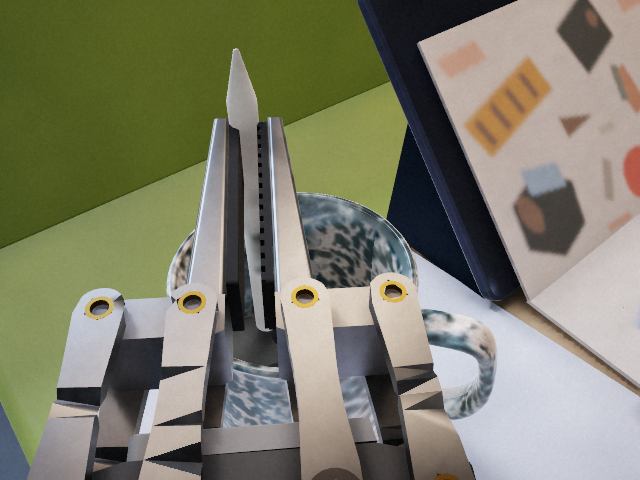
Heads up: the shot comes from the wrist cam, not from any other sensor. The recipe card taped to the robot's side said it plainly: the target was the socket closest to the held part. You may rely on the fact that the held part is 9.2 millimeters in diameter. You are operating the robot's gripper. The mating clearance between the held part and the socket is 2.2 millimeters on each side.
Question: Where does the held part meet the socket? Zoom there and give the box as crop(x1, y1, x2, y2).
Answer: crop(190, 260, 320, 390)
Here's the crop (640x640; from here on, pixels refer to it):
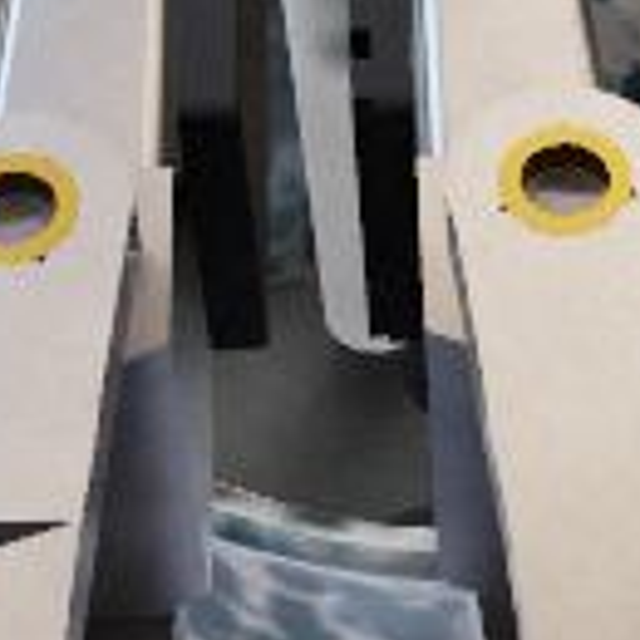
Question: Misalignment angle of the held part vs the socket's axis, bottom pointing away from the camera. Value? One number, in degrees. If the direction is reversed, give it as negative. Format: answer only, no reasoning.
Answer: 4
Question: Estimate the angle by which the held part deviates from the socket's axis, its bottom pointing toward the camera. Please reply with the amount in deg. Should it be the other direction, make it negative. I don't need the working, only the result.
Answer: -4
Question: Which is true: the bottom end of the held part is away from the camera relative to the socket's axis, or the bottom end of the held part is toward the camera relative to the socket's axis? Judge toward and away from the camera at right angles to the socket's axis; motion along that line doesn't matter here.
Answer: away
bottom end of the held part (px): [378, 321]
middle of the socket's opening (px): [478, 364]
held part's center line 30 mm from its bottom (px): [354, 103]
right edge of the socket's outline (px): [556, 356]
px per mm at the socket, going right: 11.5
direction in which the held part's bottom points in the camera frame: [0.00, 0.69, 0.73]
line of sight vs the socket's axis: 38°
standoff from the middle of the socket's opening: 2 mm
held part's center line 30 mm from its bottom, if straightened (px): [352, 85]
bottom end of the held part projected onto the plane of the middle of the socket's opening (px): [380, 335]
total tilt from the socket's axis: 4°
